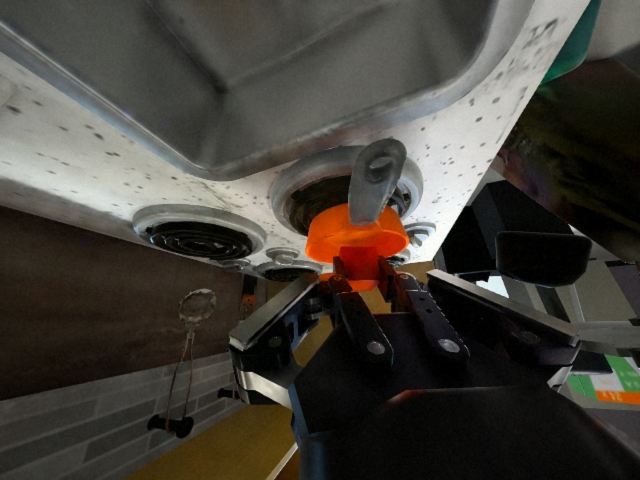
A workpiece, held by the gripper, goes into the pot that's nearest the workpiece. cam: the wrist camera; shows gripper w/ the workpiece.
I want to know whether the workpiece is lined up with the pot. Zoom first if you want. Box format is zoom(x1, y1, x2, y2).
zoom(260, 210, 430, 380)
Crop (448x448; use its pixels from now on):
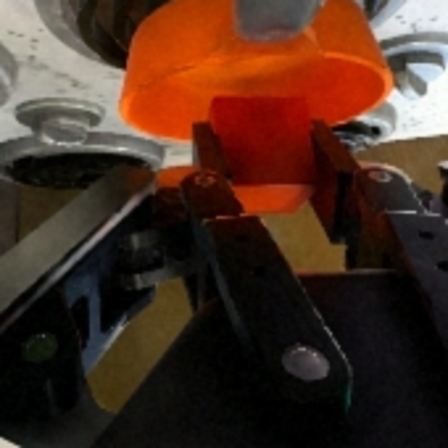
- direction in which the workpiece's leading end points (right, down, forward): [-0.01, -0.87, 0.50]
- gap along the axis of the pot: 3 mm
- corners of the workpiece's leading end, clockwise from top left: [212, 94], [308, 95], [284, 133], [201, 133]
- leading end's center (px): [251, 115]
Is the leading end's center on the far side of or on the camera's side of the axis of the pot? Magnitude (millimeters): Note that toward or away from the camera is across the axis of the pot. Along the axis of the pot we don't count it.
Can't tell exactly from this view: probably between 2 mm to the camera's side and 10 mm to the far side. A closer look or another angle would help.
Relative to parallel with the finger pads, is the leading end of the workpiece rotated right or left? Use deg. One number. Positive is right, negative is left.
0
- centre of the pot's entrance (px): [252, 107]
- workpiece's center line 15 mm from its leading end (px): [255, 158]
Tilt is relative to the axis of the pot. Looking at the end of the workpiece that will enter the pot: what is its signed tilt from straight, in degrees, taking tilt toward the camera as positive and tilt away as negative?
-8°
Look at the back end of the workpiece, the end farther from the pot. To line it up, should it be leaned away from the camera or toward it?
Away
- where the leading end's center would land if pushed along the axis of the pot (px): [250, 107]
